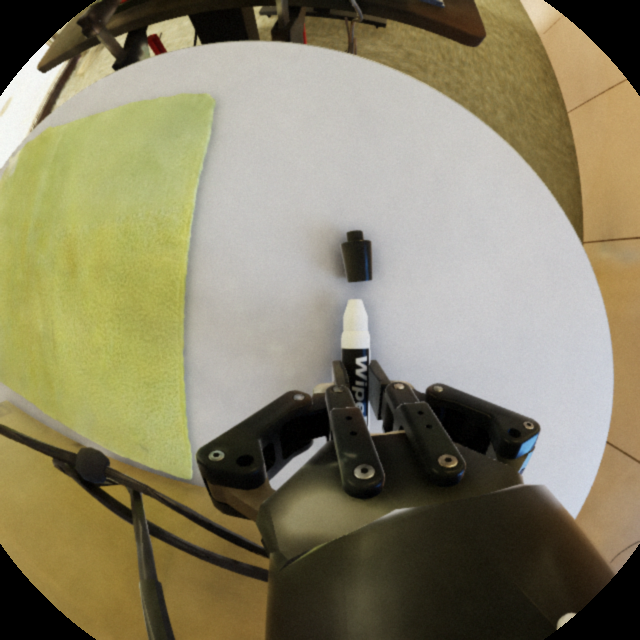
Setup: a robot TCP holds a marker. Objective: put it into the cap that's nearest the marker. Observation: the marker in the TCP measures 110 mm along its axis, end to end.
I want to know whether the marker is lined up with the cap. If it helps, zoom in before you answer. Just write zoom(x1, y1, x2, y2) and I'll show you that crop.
zoom(300, 260, 420, 380)
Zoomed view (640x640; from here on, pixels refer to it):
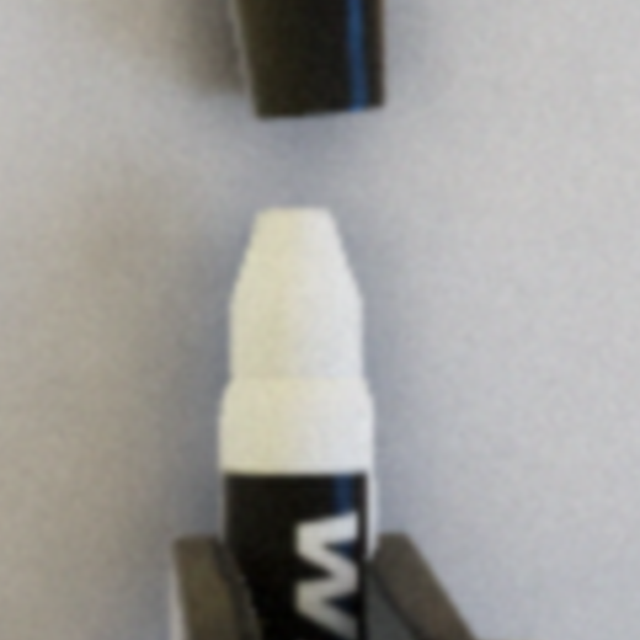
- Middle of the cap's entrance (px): (320, 111)
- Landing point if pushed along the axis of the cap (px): (284, 114)
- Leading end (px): (294, 213)
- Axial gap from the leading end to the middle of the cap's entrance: 11.1 mm
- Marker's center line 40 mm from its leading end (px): (296, 568)
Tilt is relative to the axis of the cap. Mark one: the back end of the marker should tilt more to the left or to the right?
right
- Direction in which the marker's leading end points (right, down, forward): [-0.01, -1.00, 0.02]
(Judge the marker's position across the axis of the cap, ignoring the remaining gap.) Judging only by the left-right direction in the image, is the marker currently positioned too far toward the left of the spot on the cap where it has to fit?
Yes
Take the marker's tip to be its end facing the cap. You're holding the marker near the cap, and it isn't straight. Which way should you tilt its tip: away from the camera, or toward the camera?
toward
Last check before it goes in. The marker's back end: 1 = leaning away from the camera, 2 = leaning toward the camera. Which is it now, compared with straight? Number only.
2
